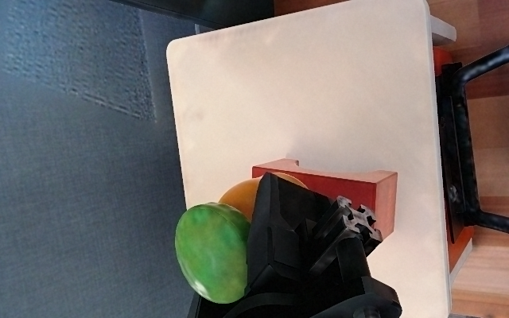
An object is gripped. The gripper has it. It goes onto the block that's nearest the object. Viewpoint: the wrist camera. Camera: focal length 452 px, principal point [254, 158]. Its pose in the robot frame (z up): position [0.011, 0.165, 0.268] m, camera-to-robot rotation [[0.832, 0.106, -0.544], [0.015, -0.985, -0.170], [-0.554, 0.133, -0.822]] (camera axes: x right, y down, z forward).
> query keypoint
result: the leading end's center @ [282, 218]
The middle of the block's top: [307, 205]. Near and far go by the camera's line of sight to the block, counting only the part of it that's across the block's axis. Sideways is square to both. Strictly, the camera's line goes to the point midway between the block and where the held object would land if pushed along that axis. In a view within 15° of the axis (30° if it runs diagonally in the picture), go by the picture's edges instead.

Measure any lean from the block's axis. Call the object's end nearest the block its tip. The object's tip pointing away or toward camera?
toward
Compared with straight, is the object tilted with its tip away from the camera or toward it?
It's tilted with its tip toward the camera.
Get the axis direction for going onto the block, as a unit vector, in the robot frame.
[0.00, 0.00, -1.00]
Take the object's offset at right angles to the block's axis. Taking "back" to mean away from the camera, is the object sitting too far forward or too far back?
too far forward
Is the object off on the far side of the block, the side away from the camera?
No
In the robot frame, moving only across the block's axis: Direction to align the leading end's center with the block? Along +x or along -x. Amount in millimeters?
-x, 2.6 mm
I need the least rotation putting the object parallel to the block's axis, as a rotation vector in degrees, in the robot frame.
[-2, 2, 0]
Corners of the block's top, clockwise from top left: [250, 165], [376, 183], [371, 251], [250, 224]
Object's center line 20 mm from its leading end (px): [251, 233]
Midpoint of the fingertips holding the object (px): [259, 229]
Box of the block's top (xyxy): [250, 165, 376, 251]
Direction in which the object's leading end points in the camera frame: [0.58, -0.17, 0.79]
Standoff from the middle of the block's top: 26.6 mm
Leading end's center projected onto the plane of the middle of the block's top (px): [312, 203]
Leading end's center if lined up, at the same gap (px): [276, 220]
